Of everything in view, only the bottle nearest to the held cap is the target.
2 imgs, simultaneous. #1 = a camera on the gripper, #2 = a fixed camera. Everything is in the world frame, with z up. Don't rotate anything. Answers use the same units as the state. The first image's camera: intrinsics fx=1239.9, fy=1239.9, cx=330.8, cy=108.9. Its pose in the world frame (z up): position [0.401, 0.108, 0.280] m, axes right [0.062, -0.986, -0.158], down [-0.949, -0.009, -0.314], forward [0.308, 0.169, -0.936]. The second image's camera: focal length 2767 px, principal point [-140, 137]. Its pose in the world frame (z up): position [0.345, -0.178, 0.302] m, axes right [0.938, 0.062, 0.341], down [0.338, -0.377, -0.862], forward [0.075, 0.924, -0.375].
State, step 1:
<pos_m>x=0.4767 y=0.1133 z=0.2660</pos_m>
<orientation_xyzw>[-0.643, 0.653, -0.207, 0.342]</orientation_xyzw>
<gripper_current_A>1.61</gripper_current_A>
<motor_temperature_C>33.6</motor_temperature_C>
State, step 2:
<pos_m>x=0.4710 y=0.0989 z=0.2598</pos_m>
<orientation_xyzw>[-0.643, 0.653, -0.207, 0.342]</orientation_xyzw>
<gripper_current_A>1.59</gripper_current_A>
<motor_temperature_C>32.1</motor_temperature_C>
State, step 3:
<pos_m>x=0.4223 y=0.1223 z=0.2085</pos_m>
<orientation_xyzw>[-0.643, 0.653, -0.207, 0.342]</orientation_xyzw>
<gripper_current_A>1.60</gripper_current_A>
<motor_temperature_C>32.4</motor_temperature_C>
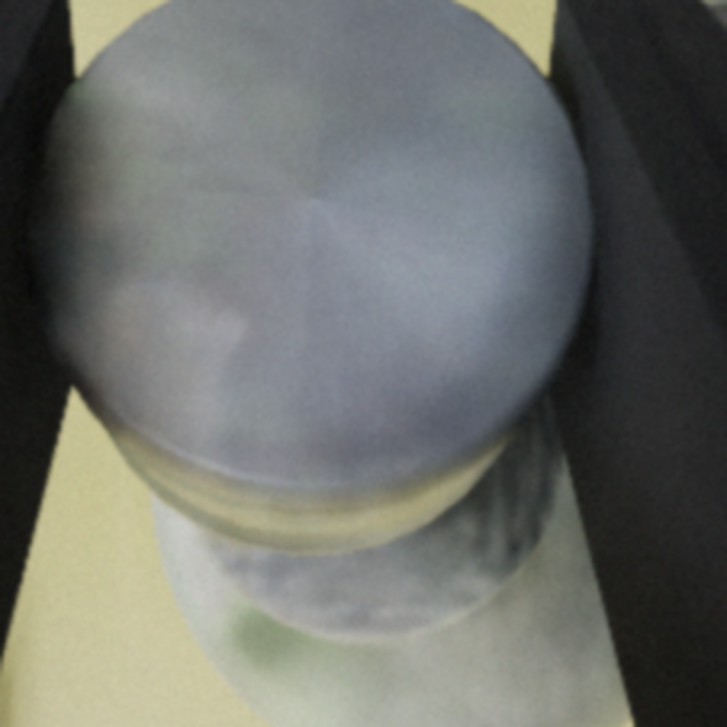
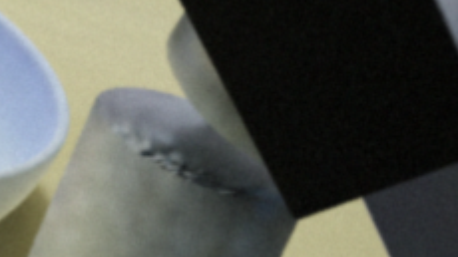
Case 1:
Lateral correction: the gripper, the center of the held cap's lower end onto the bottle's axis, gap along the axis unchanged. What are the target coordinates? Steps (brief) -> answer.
Now at x=0.4223 y=0.1223 z=0.2085
Move by x=-0.0060 y=-0.0030 z=0.0000
x: 0.4223 - 0.0060 = 0.4163
y: 0.1223 - 0.0030 = 0.1193
z: 0.2085 + 0.0000 = 0.2085
Answer: x=0.4163 y=0.1193 z=0.2085
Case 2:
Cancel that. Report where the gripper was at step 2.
x=0.4710 y=0.0989 z=0.2598
